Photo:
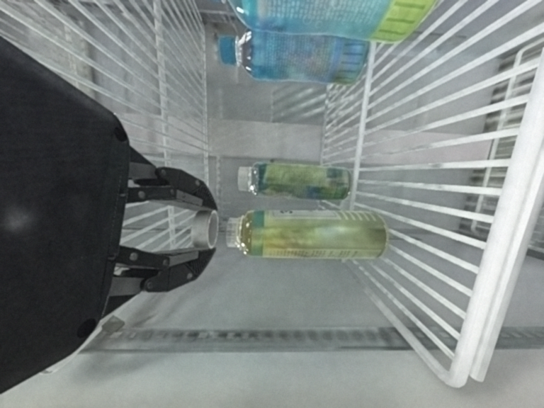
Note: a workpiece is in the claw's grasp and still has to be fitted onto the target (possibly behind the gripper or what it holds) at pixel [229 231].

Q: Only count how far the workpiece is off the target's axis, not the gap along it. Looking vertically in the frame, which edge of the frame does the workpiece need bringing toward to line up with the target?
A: The bottom edge
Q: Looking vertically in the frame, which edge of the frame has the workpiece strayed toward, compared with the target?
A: The top edge
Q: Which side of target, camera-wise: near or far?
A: Near.
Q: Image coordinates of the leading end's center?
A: (213, 229)
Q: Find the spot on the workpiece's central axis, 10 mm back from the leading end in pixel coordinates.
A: (203, 228)
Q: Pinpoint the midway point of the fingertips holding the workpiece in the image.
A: (206, 228)
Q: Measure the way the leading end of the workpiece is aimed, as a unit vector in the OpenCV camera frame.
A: [1.00, 0.04, 0.08]
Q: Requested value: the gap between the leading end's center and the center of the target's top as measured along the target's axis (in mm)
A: 12.7
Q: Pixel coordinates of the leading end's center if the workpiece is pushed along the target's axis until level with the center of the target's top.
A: (225, 229)
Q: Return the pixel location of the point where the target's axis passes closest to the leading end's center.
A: (218, 231)
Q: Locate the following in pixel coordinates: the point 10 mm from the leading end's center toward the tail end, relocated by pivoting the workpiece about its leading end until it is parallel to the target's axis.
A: (203, 228)
